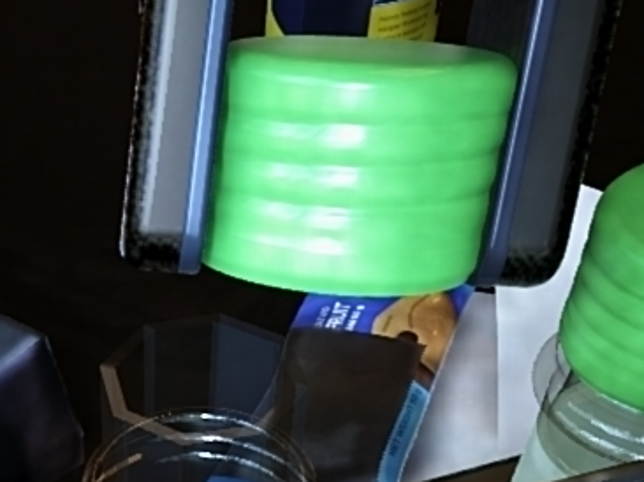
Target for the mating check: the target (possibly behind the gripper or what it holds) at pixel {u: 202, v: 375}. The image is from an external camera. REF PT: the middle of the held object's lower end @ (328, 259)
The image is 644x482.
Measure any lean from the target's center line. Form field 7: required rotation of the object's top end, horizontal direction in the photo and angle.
Left, 3.4°

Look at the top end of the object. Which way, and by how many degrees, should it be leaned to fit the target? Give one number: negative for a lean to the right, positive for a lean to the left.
+3.4°

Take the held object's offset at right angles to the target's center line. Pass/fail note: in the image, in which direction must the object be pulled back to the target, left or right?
Left

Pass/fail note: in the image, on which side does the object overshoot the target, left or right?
Right

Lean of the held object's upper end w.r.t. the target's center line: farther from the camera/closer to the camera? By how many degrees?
21.0 deg farther

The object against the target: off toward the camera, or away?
away

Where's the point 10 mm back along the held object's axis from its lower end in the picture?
(348, 144)

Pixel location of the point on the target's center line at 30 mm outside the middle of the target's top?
(216, 85)

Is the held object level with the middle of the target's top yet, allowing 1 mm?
no

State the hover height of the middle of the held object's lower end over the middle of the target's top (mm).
12

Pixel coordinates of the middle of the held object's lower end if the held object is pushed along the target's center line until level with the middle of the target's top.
(314, 364)
